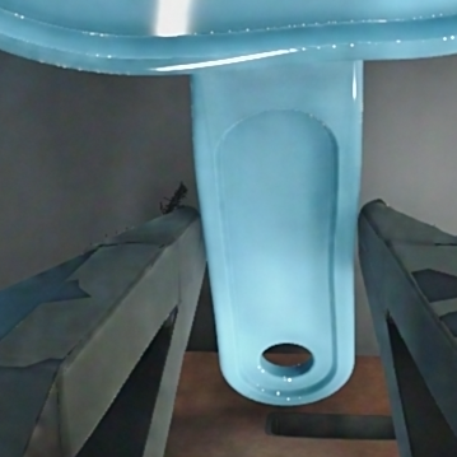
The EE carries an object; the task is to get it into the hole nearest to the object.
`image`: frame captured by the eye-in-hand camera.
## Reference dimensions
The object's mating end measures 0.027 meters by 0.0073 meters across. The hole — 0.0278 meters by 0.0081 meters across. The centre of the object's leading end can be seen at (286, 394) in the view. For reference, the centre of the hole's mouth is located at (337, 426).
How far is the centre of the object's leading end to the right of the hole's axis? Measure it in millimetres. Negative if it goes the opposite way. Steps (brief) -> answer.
Leading end at (286, 394), hole at (337, 426)
Gap along the axis ≈ 5.8 mm
Pushed straight in, it lands at (287, 417)
Its miss has a component of 50.0 px left
Scale that way ≈ 4.74 px/mm
Offset = 50.0 / 4.74 = 10.5 mm
Answer: -10.5
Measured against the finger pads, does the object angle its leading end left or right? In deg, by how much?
Left, 1°
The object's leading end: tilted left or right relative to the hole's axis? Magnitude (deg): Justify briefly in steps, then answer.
Leading end at (286, 394)
50 mm back along its center line: (284, 223)
If it were straight, that would be at (280, 172)
The difference has a component of 5.2 px right
At about 5.55 px/mm, that's 5.2 / 5.55 = 0.9 mm
Its rear end leans asin(0.9 / 50) = 1° that way, so its leading end points left
Answer: Left, 1°
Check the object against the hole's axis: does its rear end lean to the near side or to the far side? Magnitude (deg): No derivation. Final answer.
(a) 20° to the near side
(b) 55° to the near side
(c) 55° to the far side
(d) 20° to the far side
a
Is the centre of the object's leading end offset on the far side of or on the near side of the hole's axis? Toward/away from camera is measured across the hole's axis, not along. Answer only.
Far side
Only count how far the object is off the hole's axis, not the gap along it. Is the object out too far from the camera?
Yes
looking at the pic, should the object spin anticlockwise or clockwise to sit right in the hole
clockwise
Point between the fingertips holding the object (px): (281, 210)
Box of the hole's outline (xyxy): [269, 412, 405, 440]
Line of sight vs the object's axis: 35°
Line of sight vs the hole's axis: 53°
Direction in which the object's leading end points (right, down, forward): [0.02, 0.72, 0.70]
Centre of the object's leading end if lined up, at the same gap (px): (337, 403)
